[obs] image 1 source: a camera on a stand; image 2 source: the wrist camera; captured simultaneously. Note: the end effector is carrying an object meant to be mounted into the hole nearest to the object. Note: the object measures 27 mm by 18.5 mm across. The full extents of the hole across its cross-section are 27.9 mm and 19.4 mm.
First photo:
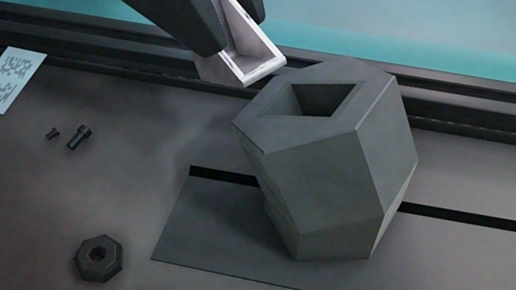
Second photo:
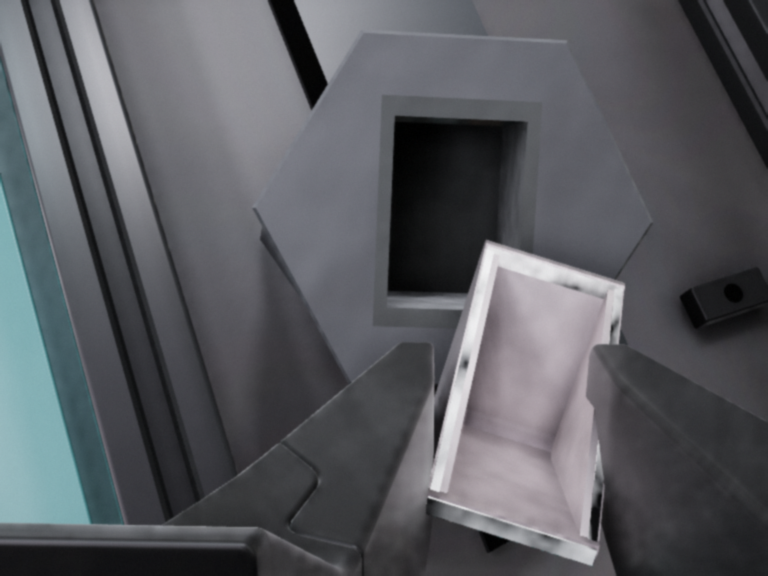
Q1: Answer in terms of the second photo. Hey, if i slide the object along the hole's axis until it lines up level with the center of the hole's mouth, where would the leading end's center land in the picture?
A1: (498, 334)
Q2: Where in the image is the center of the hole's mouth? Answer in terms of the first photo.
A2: (309, 99)
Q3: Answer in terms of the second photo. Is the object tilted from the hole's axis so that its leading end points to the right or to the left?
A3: Right
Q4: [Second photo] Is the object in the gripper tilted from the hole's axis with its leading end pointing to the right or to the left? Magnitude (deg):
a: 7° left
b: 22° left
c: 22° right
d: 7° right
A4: d
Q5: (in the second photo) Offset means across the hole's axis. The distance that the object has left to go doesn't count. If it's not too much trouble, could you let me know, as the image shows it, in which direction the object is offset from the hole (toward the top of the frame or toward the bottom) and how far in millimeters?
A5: Toward the bottom of the frame, 17.9 mm
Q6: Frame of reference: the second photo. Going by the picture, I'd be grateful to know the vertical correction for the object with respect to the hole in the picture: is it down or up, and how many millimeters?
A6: Up, 17.9 mm
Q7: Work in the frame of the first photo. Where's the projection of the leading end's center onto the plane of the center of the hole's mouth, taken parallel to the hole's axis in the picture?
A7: (259, 110)
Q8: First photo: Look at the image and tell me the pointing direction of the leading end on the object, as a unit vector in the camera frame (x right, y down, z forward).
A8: [0.29, 0.86, 0.42]
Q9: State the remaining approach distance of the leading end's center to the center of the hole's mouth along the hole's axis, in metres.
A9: 0.0157 m
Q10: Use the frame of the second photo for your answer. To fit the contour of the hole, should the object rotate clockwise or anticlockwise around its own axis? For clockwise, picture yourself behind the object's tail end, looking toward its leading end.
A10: Anticlockwise
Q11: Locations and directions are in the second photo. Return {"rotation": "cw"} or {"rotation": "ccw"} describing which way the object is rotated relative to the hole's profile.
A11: {"rotation": "cw"}
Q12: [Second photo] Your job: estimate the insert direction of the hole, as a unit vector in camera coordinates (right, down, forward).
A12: [-0.07, -0.14, 0.99]
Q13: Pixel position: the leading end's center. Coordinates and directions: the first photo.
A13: (242, 72)
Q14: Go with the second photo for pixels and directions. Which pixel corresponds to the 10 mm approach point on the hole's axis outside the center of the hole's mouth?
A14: (467, 219)
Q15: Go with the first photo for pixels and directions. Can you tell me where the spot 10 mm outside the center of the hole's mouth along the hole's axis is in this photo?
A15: (300, 74)
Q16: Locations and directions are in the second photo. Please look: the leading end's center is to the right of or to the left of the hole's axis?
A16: Right
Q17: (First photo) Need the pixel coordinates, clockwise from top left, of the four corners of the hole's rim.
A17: (290, 83), (356, 83), (330, 117), (263, 114)
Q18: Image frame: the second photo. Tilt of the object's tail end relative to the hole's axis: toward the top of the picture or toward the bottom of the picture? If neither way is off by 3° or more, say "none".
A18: none
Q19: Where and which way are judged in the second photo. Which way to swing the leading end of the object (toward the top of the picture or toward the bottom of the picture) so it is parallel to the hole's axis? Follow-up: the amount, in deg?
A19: 0°
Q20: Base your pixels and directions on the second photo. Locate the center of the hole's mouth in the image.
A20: (456, 215)
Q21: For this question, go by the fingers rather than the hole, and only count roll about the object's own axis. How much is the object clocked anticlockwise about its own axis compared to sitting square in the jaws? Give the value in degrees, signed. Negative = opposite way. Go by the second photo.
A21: -17
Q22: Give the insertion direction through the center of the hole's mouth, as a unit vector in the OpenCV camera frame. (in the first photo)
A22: [0.36, 0.79, 0.51]
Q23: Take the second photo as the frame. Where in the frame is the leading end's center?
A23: (520, 356)
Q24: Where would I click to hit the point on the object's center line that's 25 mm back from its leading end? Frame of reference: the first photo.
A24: (219, 3)
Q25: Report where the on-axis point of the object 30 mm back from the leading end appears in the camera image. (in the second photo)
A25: (547, 421)
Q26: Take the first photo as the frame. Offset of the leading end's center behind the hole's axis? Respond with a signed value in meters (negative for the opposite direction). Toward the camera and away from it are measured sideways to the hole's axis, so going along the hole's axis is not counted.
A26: 0.0069
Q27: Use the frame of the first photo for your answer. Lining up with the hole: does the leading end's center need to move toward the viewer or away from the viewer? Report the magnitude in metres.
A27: Toward, 0.0069 m
